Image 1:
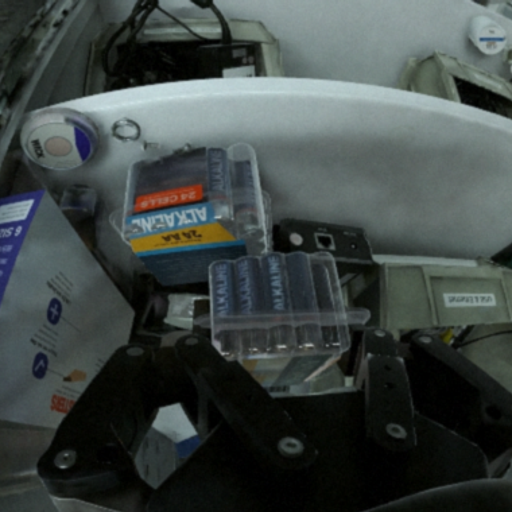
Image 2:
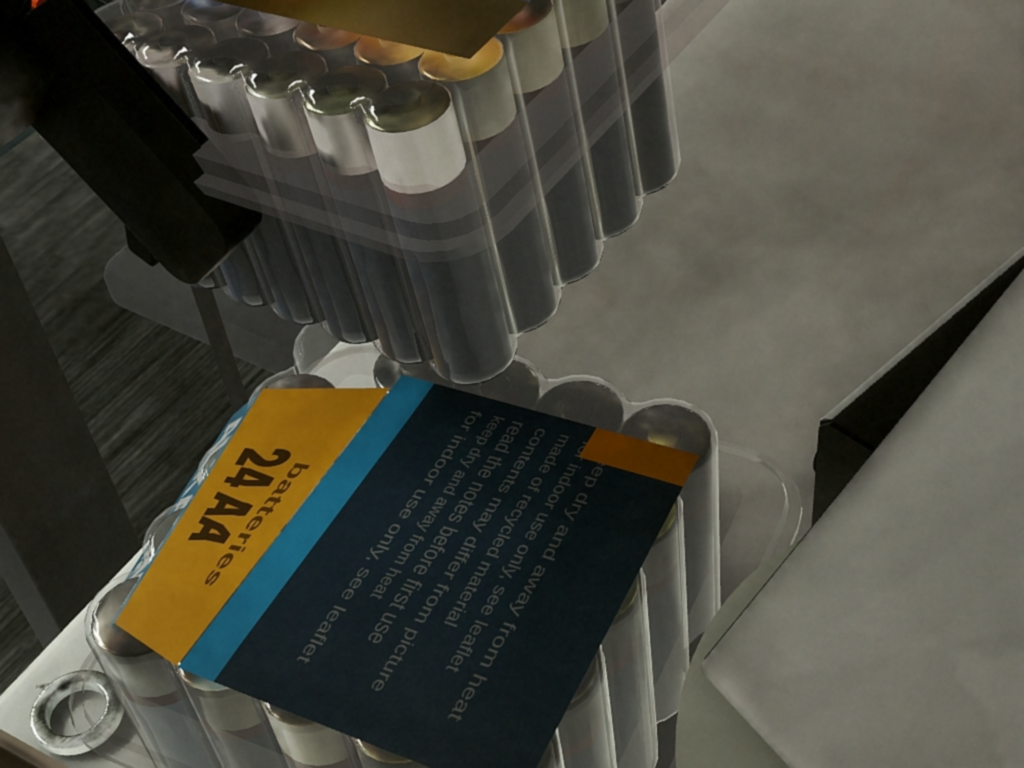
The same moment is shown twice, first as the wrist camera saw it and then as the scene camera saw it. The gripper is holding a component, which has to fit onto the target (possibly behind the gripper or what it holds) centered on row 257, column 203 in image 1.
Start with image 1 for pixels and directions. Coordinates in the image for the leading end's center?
[265, 286]

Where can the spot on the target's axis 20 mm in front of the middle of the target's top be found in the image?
[204, 289]

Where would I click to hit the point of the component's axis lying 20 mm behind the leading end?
[269, 323]

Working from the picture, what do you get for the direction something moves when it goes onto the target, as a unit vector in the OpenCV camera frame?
[-0.05, -0.96, 0.28]

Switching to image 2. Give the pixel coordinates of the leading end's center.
[415, 216]

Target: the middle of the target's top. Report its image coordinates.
[407, 513]

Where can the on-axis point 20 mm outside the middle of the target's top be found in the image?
[385, 421]

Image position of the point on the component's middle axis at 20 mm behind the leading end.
[384, 104]

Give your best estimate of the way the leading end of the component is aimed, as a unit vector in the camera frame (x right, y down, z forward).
[0.18, 0.71, 0.68]

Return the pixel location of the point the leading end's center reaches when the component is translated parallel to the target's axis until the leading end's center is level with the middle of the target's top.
[439, 342]

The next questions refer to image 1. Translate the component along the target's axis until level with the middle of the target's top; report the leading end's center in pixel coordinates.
[260, 240]

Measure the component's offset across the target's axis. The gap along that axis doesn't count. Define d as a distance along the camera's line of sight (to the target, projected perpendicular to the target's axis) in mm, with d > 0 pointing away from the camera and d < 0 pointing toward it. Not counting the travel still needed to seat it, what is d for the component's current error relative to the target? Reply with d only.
-14.9

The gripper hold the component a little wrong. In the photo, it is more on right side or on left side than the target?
Right side

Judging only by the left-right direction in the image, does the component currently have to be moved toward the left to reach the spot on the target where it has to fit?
Yes

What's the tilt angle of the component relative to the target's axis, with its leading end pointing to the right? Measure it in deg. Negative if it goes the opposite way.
1

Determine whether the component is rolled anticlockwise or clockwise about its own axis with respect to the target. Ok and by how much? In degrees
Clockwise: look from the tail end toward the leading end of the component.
9 degrees clockwise

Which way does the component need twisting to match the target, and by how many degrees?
Counterclockwise, 9°

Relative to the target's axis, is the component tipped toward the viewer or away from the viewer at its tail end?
toward

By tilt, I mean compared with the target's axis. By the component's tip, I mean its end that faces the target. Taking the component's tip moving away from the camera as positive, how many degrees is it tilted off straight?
5°

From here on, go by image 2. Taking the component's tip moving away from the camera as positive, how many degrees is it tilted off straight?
-3°

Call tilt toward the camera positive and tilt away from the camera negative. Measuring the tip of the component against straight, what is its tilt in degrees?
+3°
